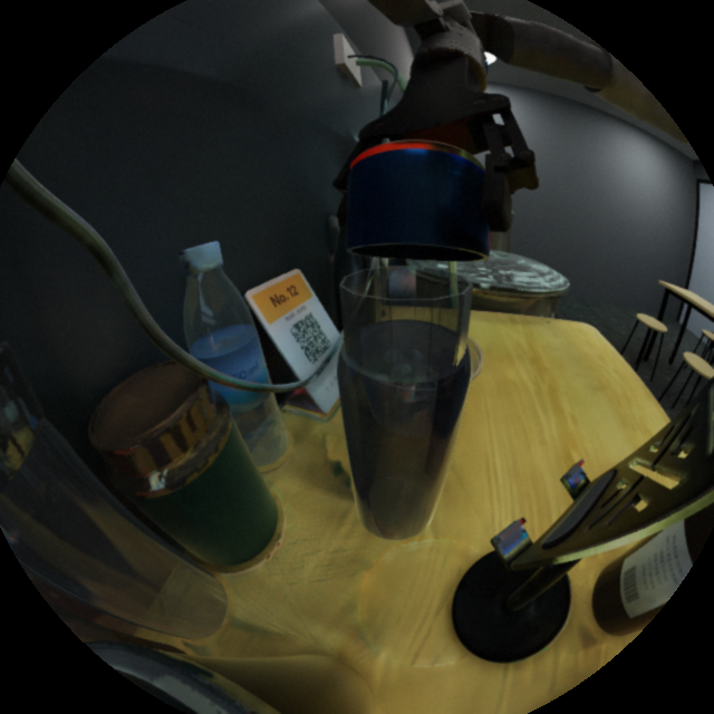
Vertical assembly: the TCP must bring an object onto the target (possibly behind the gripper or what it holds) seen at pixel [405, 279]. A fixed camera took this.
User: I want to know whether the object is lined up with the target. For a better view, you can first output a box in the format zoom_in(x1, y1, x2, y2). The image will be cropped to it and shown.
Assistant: zoom_in(260, 40, 530, 310)
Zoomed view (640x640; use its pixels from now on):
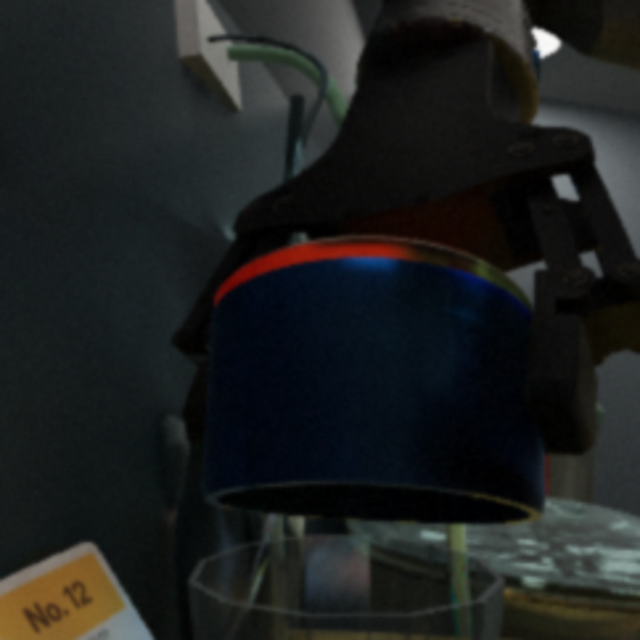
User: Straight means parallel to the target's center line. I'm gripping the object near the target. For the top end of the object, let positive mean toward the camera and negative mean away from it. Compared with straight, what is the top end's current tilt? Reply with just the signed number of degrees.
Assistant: -16
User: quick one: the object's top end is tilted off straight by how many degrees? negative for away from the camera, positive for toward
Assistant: -16°
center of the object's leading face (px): [373, 506]
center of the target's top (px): [346, 566]
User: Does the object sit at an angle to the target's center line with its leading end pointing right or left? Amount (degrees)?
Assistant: left, 2°
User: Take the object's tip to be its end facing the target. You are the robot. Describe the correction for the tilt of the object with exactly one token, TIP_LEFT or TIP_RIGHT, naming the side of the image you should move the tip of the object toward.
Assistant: TIP_RIGHT
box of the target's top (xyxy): [191, 535, 502, 616]
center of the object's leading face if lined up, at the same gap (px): [345, 513]
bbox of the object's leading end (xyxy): [203, 481, 543, 524]
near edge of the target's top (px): [341, 617]
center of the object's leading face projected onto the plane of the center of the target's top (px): [373, 557]
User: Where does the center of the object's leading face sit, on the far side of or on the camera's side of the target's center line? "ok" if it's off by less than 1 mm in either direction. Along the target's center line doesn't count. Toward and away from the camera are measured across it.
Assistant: far side
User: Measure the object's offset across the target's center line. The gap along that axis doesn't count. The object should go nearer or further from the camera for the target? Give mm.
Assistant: Nearer, 7.7 mm.
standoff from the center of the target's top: 9.8 mm
